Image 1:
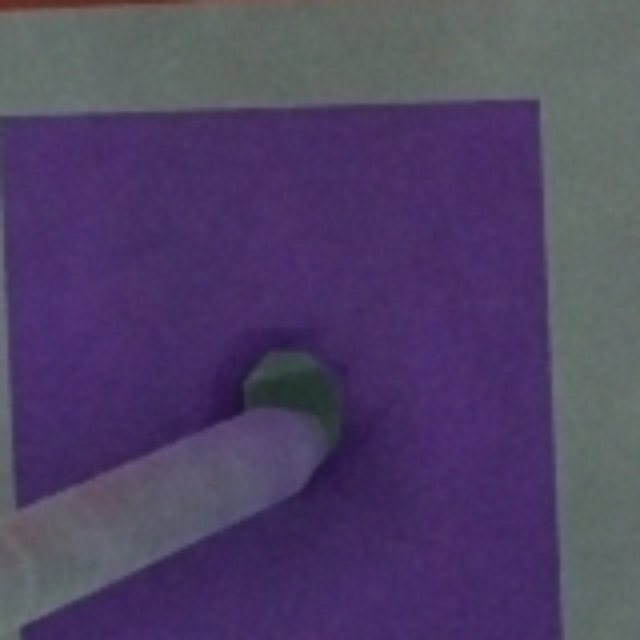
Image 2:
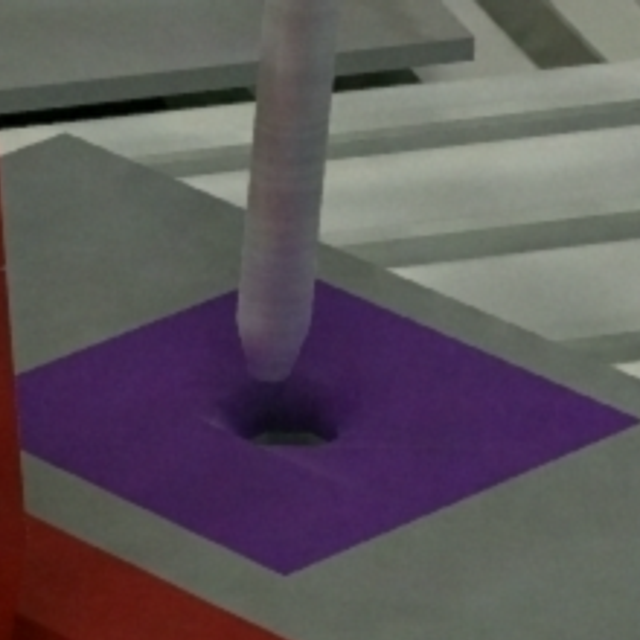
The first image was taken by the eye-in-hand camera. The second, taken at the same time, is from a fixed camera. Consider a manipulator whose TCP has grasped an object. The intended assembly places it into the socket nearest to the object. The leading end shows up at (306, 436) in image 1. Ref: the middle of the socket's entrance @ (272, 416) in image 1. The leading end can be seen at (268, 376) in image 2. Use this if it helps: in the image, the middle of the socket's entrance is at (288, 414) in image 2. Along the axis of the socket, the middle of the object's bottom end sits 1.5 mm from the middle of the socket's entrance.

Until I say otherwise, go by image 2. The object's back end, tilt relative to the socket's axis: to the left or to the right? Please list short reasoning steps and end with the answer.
Leading end at (268, 376)
20 mm back along its center line: (293, 97)
If it were straight, that would be at (273, 102)
The difference has a component of 20.5 px to the right
At about 15.08 px/mm, that's 20.5 / 15.08 = 1.4 mm
Its back end leans asin(1.4 / 20) = 4° that way, so its leading end points to the left
Answer: right
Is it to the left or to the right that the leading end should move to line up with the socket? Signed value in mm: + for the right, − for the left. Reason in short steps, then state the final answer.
Leading end at (268, 376), socket at (288, 414)
Gap along the axis ≈ 1.5 mm
Pushed straight in, it lands at (268, 396)
Its miss has a component of 21.0 px to the left
Scale that way ≈ 14.79 px/mm
Offset = 21.0 / 14.79 = 1.4 mm
Answer: 1.4
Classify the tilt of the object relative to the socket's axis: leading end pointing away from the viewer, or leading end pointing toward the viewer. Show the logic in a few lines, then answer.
Leading end at (268, 376)
20 mm back along its center line: (293, 97)
If it were straight, that would be at (273, 102)
The difference has a component of 7.4 px away from the viewer
At about 5.86 px/mm, that's 7.4 / 5.86 = 1.3 mm
Its back end leans asin(1.3 / 20) = 4° that way, so its leading end points toward the viewer
Answer: toward
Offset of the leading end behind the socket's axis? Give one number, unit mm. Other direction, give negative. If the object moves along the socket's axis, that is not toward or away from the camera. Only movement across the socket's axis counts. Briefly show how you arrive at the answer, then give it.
Image 2: leading end at (268, 376), socket at (288, 414)
Image 1: leading end at (306, 436), socket at (272, 416)
Let g be the gap along the axis, d the offset away from image 2's camera, and s the offset to the right in image 2
s ≈ -1.4 mm
In image 2 it looks 2.5 mm out along the axis: 0.9 g + 0.43 d = 2.5
In image 1 it looks 1.5 mm across the axis (down is positive): 0.84 d + 0.54 s = 1.5
Solving: g = 1.5 mm, d = 2.7 mm
Answer: 2.7
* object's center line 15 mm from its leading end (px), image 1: (169, 499)
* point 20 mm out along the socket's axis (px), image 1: (82, 462)
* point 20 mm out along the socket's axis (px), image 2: (294, 140)
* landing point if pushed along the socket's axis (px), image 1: (319, 433)
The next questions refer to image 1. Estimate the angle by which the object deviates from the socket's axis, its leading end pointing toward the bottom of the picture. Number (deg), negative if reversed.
-5
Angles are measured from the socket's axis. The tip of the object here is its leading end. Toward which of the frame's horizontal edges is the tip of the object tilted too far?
Toward the top edge
